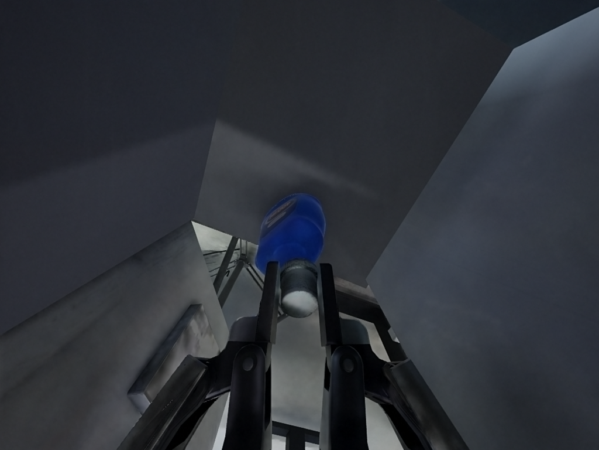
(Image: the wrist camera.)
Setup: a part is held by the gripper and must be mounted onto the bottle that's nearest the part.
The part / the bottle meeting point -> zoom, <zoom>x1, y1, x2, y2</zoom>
<zoom>250, 240, 350, 340</zoom>
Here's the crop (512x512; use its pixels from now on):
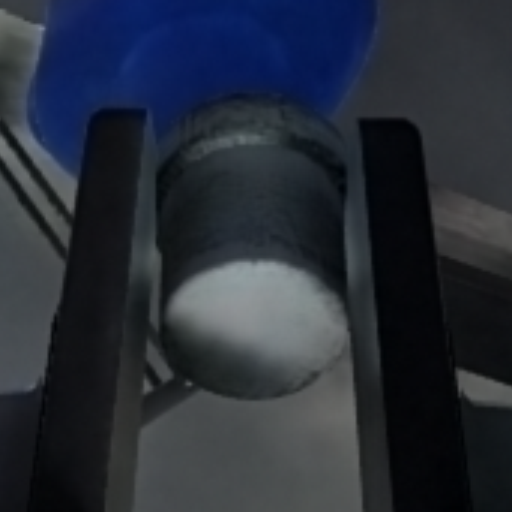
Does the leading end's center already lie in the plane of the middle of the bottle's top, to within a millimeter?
No
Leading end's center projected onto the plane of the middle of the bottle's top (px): [252, 137]
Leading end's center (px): [252, 175]
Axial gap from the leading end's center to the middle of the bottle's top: 8.6 mm
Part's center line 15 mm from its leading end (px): [253, 264]
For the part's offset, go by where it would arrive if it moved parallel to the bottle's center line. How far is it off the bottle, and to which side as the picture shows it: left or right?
9.3 mm to the right
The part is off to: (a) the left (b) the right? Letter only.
b
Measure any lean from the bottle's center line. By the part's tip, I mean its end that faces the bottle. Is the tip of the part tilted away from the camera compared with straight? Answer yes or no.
no
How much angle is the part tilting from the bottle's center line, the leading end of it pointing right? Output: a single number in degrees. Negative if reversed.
-1.1
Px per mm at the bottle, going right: 7.5
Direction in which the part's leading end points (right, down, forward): [-0.01, -0.40, 0.91]
